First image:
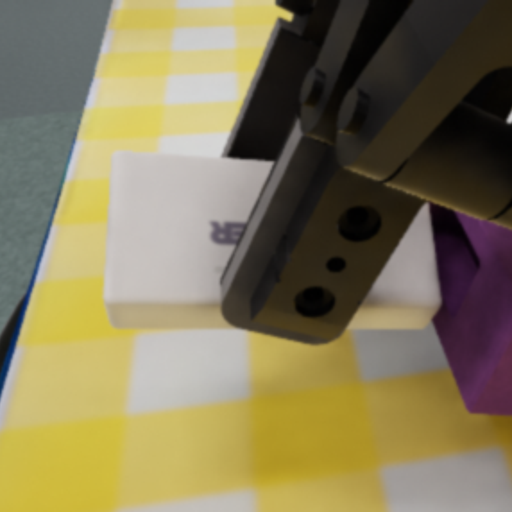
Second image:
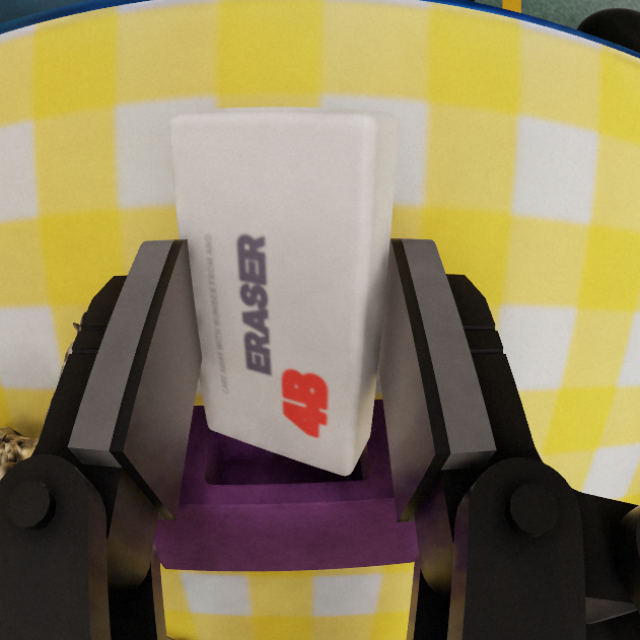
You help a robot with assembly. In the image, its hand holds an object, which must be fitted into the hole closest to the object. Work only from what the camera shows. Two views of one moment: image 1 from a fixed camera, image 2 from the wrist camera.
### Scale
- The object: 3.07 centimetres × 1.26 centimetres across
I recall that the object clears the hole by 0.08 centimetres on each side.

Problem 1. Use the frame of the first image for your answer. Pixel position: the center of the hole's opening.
(444, 244)

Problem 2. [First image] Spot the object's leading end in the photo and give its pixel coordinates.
(426, 250)

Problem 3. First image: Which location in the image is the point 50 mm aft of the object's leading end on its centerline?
(165, 240)

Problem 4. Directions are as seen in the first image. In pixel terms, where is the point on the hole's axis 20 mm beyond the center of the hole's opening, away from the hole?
(351, 228)

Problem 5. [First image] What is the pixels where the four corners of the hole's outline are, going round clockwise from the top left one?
(435, 174), (481, 263), (452, 321), (413, 228)

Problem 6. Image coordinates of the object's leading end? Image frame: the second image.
(287, 435)

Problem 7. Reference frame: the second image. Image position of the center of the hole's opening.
(287, 453)

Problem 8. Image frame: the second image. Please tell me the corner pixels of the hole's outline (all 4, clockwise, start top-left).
(210, 427), (363, 422), (371, 479), (203, 484)

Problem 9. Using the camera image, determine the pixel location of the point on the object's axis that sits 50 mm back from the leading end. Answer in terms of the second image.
(280, 172)

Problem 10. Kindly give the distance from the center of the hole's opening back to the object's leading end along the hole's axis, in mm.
3.0 mm

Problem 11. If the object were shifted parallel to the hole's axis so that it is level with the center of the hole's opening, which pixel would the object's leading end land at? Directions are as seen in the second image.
(288, 443)

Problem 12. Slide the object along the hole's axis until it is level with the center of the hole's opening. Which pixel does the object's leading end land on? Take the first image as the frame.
(439, 252)

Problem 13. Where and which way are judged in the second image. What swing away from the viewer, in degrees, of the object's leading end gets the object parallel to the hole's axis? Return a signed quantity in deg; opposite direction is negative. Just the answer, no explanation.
9.1

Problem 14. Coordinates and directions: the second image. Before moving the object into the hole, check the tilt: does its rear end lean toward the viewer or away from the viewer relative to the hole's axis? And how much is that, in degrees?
Away, 9.1°

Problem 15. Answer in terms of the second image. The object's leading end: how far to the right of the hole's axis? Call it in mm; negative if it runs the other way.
0.4

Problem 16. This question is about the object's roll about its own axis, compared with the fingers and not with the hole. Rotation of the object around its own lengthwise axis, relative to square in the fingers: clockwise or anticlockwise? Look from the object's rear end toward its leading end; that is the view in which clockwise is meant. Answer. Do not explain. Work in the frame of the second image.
Clockwise

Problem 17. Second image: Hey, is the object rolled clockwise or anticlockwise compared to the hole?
Clockwise

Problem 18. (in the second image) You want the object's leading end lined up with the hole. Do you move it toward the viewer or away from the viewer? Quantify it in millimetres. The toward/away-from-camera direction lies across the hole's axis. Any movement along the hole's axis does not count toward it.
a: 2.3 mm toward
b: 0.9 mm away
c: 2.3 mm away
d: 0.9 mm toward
a
